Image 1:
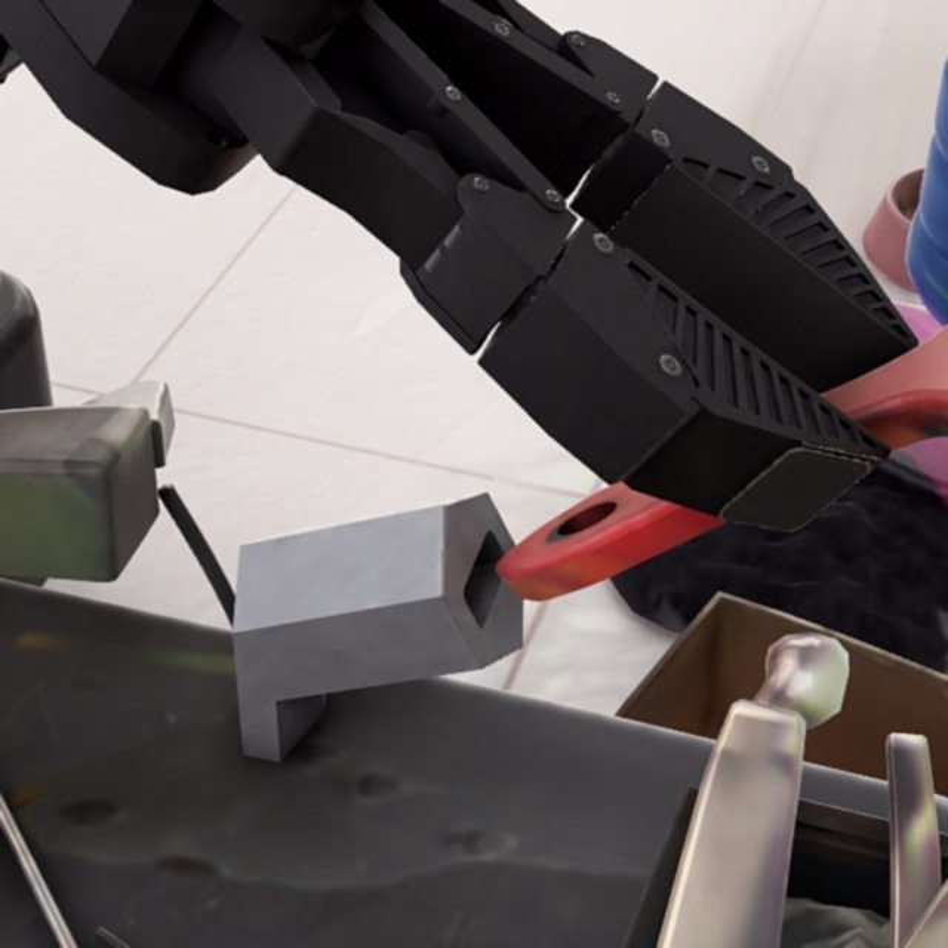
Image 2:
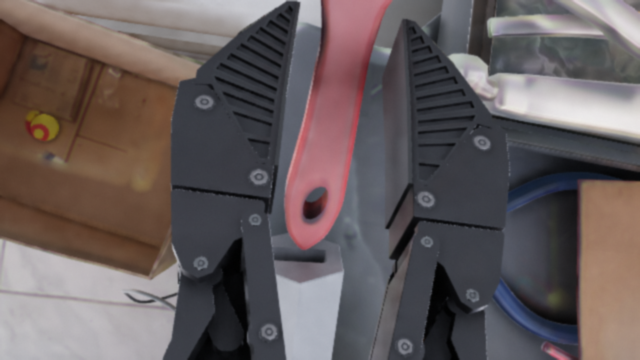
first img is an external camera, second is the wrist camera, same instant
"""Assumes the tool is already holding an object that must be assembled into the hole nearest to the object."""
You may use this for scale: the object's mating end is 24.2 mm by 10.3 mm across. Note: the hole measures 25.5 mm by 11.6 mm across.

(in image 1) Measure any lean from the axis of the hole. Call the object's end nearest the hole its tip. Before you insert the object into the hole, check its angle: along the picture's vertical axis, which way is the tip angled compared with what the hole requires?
Down
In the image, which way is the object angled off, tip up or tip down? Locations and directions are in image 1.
Tip down
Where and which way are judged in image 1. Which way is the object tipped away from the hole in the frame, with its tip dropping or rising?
dropping
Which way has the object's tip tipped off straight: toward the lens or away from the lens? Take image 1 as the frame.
Away from the lens, by 12°.
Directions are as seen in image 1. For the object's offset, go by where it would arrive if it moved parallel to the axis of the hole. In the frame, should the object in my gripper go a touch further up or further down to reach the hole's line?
up
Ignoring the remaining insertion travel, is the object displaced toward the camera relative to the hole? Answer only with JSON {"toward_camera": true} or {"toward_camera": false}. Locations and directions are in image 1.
{"toward_camera": true}
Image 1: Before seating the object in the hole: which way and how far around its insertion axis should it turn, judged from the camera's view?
counterclockwise 2°
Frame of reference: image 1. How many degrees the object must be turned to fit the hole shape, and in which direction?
2° counterclockwise
